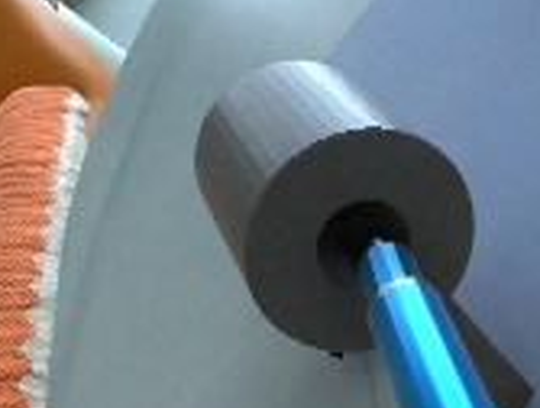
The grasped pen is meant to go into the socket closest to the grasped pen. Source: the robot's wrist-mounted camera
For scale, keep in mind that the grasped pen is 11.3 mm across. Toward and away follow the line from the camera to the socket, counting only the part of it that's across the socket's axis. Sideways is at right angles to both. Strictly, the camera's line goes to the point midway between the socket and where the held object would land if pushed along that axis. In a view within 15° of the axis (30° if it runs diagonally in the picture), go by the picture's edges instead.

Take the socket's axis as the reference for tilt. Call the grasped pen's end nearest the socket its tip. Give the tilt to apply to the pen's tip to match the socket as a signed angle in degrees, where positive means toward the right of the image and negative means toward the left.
-9°

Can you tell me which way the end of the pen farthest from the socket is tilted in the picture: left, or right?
Left

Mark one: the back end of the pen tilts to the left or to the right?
left

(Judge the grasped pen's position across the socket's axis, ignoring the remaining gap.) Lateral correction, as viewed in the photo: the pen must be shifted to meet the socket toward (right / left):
Left
